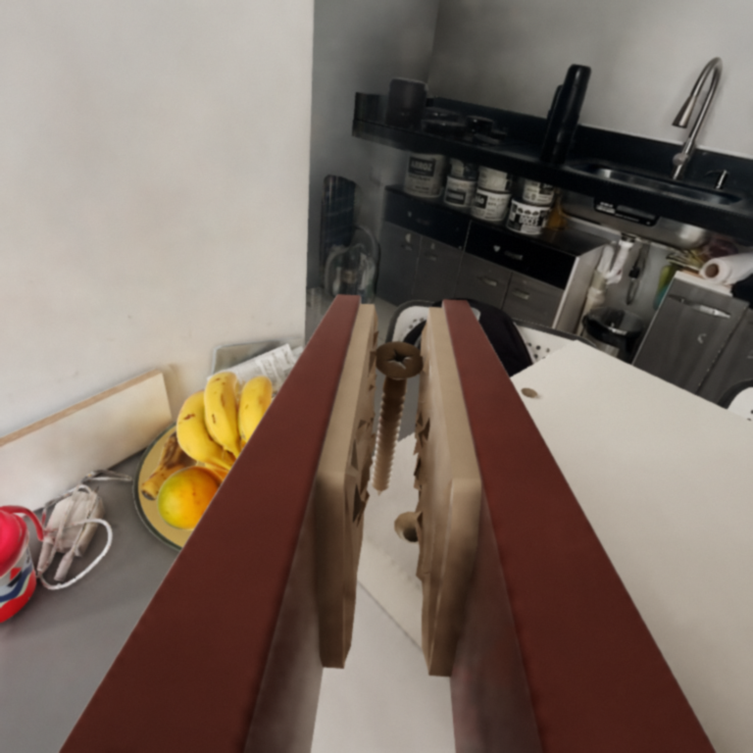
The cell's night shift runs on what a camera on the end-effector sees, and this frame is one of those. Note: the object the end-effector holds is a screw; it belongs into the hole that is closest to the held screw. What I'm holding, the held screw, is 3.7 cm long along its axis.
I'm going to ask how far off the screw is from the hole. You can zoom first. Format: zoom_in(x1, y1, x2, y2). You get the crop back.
zoom_in(220, 330, 480, 590)
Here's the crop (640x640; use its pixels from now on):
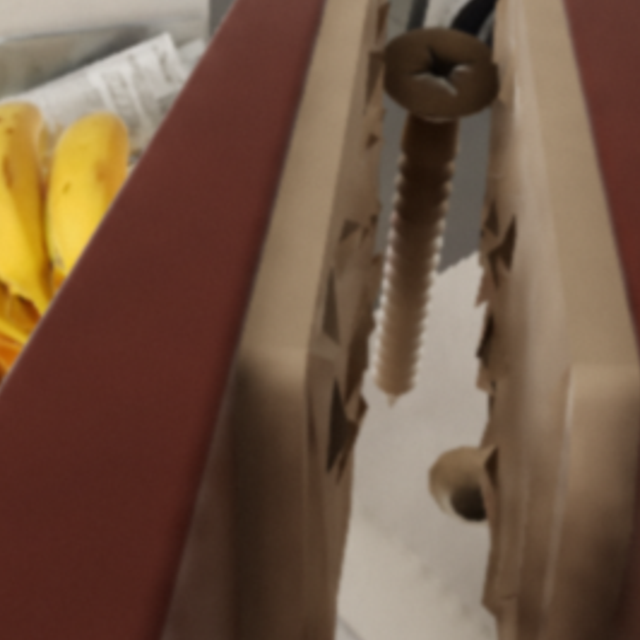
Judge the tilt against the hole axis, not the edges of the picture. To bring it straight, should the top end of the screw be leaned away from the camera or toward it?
Lean it 11 degrees away from the camera.
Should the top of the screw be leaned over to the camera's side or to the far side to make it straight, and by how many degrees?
To the far side, 11 degrees.
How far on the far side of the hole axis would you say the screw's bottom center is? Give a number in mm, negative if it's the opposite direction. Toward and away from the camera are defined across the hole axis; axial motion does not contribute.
2.4
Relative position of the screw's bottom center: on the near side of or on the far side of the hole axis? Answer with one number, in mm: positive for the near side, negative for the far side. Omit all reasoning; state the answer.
-2.4
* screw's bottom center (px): [390, 408]
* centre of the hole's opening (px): [477, 485]
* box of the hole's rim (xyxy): [436, 452, 517, 520]
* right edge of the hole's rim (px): [518, 494]
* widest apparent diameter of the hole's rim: 84 px
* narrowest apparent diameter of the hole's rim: 65 px
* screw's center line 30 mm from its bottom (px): [429, 146]
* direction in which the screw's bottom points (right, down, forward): [-0.08, 0.71, 0.70]
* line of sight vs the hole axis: 40°
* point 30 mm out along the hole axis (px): [547, 180]
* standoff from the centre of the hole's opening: 3.7 mm
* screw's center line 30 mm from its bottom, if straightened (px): [441, 89]
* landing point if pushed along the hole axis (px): [385, 440]
